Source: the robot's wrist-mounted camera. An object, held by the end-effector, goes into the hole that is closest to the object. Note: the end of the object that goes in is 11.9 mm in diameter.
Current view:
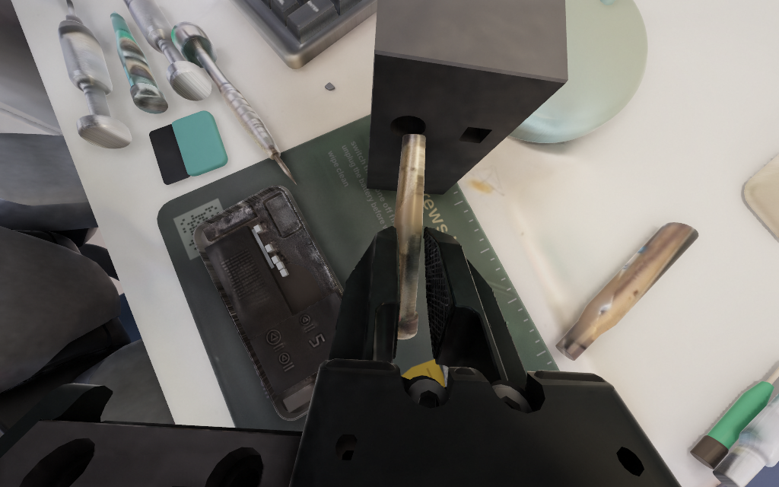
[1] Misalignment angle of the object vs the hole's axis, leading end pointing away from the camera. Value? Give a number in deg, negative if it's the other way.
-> -20.4
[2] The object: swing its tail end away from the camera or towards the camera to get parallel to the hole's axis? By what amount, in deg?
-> 20.4° towards
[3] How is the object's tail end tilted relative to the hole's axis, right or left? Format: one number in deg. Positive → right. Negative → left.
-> -1.4
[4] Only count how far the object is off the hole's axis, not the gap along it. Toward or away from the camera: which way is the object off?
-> Away from the camera
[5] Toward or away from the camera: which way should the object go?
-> Toward the camera
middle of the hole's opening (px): (407, 127)
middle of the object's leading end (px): (414, 136)
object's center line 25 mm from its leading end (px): (409, 199)
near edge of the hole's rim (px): (408, 115)
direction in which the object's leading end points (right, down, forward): [0.05, -0.97, -0.24]
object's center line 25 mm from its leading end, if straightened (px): (411, 196)
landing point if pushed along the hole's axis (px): (414, 130)
